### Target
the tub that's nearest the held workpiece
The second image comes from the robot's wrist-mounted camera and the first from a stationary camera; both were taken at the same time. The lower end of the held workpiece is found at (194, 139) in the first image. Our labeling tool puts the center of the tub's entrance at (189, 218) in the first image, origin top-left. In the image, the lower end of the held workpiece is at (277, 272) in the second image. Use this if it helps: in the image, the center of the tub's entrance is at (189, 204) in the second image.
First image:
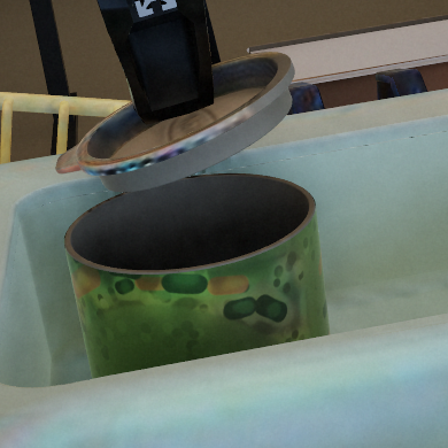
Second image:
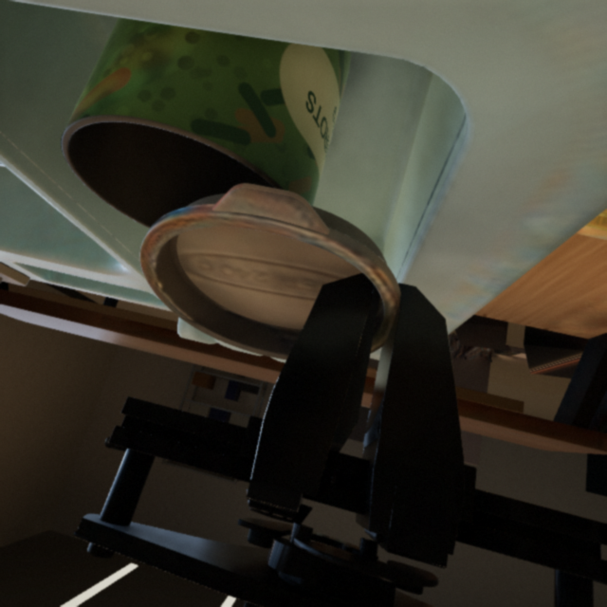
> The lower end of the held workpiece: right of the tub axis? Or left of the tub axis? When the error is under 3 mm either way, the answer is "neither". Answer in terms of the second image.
Right
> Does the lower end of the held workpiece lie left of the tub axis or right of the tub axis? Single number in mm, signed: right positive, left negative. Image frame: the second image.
27
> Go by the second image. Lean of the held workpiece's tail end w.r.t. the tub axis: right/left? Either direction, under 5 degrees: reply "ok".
ok
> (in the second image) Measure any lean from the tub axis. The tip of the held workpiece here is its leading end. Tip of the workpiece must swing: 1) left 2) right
1
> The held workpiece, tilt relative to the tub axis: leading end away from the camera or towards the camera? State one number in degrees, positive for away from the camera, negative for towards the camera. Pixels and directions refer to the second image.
15
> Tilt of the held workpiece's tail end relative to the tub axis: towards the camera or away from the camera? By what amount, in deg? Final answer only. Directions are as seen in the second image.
Towards, 15 degrees
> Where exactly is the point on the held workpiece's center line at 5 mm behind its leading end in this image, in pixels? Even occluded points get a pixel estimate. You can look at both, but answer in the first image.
(186, 123)
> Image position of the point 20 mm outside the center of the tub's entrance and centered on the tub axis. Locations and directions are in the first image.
(177, 141)
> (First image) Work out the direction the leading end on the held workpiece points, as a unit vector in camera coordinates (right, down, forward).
[0.39, 0.85, 0.35]
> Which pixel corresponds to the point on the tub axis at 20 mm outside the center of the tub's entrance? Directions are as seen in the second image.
(164, 274)
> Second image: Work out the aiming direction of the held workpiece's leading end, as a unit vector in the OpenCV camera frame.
[0.21, -0.83, 0.52]
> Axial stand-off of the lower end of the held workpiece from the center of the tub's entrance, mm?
11 mm
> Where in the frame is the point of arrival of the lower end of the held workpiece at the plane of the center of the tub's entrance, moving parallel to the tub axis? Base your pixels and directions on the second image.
(288, 233)
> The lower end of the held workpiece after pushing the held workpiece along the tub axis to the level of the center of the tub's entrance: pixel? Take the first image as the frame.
(200, 179)
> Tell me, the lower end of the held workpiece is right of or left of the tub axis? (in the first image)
Right
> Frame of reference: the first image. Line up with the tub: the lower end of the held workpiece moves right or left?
Left
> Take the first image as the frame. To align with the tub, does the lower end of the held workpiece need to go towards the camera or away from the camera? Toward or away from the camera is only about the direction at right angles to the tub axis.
Towards
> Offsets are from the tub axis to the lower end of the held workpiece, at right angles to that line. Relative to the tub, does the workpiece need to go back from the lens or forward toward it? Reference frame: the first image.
Forward toward the lens, 26 mm.
